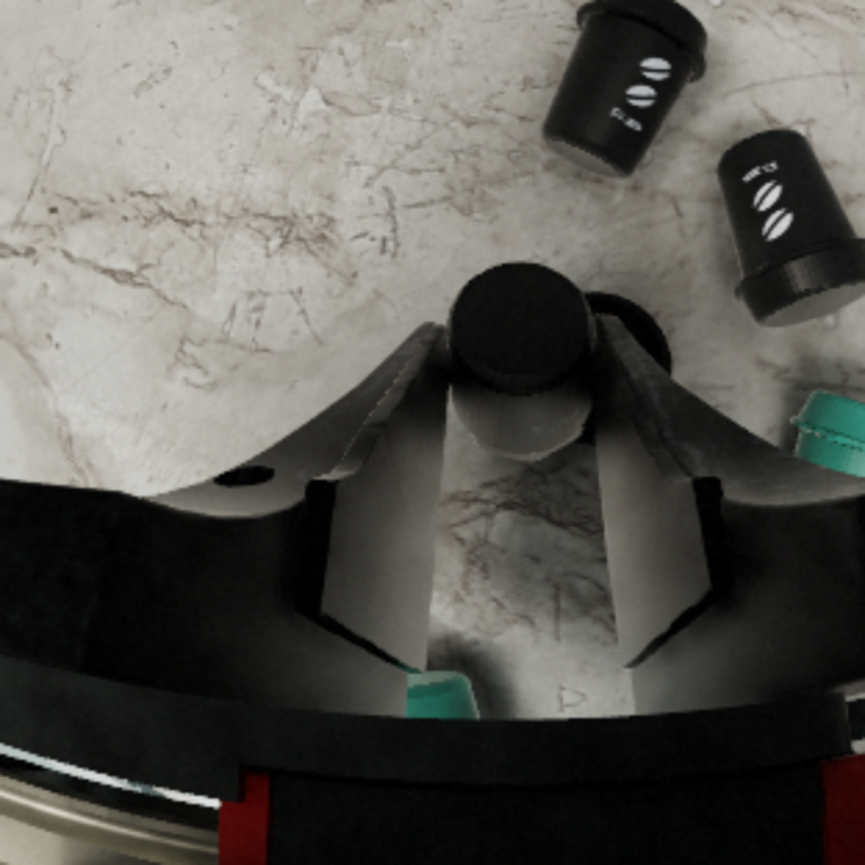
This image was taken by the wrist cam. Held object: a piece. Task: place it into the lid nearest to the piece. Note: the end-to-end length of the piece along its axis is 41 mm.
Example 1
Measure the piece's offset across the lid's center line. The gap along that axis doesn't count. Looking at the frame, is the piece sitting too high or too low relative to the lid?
Too low
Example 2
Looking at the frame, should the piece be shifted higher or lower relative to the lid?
Higher
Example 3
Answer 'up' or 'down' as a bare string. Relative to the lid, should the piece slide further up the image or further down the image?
up
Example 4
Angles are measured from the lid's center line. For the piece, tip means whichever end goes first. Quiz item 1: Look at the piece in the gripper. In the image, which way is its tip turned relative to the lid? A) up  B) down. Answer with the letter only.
B
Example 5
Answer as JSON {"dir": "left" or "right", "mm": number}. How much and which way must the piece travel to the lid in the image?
{"dir": "right", "mm": 17.2}
